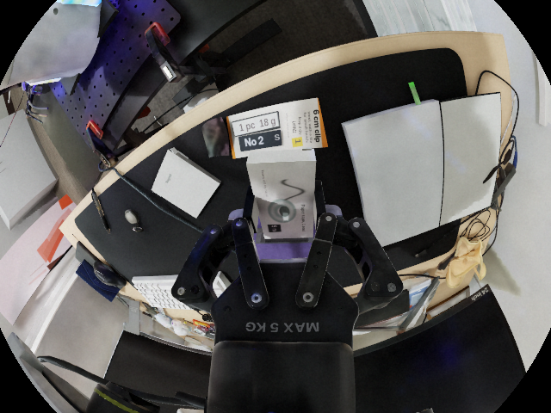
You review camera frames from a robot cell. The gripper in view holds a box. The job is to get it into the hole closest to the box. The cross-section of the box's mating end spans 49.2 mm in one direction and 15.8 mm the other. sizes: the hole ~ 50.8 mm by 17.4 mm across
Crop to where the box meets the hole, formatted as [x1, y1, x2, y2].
[220, 130, 380, 290]
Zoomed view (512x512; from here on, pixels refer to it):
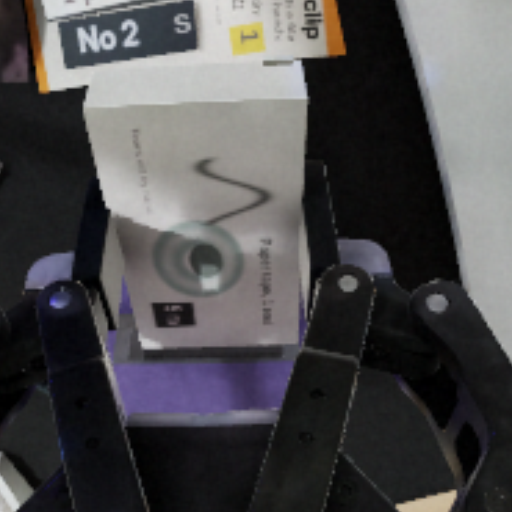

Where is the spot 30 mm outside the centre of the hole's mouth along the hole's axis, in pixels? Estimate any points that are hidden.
x=197, y=280

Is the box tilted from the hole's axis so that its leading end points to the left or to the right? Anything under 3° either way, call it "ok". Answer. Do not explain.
ok

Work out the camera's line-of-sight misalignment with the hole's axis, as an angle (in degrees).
34

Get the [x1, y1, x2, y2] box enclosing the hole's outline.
[128, 313, 283, 360]

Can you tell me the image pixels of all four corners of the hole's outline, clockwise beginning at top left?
x=133, y=317, x=281, y=313, x=283, y=356, x=128, y=360

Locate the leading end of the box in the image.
x=219, y=327

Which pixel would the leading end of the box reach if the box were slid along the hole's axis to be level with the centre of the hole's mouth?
x=221, y=339

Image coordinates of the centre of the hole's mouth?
x=206, y=336

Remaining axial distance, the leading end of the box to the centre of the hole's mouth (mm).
7.1 mm

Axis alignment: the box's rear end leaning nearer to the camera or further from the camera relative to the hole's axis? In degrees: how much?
1° further

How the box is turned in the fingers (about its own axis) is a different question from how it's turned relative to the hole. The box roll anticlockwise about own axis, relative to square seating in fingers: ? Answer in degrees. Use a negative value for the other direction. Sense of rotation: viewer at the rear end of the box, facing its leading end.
0

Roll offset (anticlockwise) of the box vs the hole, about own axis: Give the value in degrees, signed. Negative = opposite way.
1

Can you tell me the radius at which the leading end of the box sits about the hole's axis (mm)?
5.2
